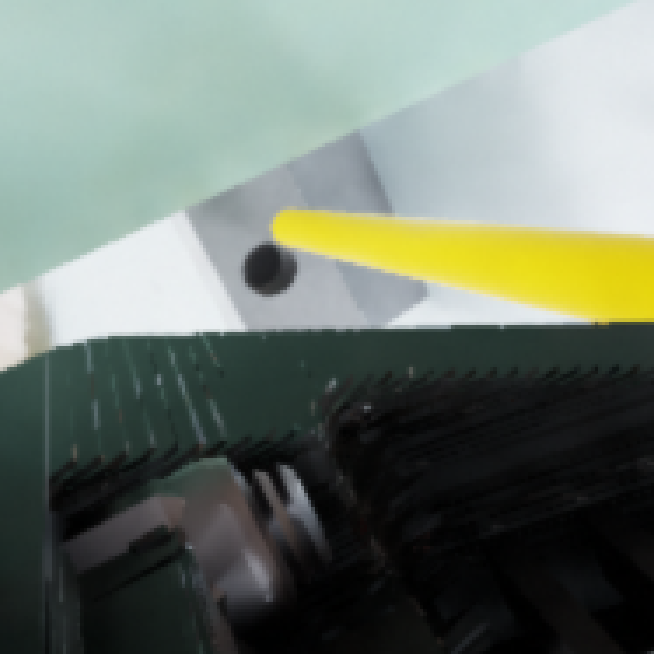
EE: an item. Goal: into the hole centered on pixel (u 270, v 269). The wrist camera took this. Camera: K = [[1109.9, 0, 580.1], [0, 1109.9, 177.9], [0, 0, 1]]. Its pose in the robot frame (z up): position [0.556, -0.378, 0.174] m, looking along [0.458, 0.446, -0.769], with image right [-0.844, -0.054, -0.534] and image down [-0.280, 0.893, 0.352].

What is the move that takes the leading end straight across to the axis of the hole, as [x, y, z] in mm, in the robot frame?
[-2.2, 7.7, 3.0]
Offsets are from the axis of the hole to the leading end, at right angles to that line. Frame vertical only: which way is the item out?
Toward the top
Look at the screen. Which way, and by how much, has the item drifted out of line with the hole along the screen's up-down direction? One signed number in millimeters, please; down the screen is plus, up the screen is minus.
-8.5 mm
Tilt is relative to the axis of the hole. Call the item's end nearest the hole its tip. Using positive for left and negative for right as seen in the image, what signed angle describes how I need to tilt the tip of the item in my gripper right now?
-12°
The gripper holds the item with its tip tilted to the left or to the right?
The tip is tilted to the left.
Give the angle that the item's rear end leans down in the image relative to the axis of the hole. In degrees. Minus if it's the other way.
1
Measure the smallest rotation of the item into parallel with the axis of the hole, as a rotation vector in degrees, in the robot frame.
[-3, 10, 4]
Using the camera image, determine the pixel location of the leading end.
[290, 227]
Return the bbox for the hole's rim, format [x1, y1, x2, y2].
[242, 242, 297, 296]
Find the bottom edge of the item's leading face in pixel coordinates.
[290, 246]
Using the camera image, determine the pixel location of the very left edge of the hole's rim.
[242, 270]
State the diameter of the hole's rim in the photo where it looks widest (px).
55 px
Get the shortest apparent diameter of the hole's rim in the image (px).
53 px
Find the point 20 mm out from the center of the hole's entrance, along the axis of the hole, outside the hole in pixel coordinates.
[293, 280]
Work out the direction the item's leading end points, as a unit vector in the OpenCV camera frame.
[-0.61, -0.03, 0.79]
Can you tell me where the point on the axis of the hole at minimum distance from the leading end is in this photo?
[289, 278]
